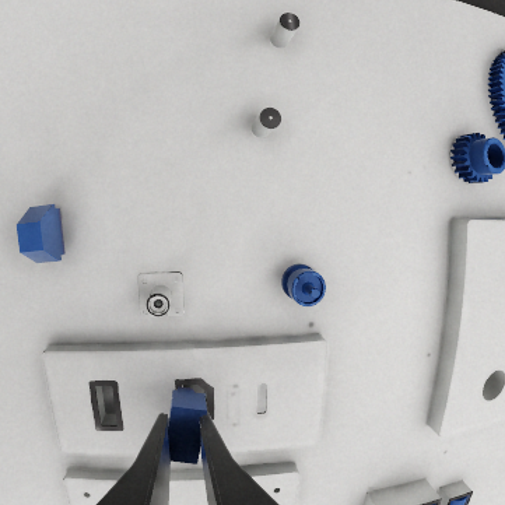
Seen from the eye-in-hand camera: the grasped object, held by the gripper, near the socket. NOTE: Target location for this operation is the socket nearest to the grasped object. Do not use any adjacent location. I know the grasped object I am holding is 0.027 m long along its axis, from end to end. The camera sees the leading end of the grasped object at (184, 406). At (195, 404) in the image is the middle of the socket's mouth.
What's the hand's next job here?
Tilt the grasped object's back end 7° further from the camera, pivoting on its leading end. Move the grasped object 4.3 mm to the right. Then guide it straight in.

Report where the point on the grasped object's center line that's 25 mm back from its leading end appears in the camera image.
(184, 433)

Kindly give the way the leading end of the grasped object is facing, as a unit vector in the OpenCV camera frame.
[-0.01, -0.05, 1.00]

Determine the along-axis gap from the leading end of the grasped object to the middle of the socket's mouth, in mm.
2.0 mm

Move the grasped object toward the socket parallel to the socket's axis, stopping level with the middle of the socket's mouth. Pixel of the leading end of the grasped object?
(184, 404)
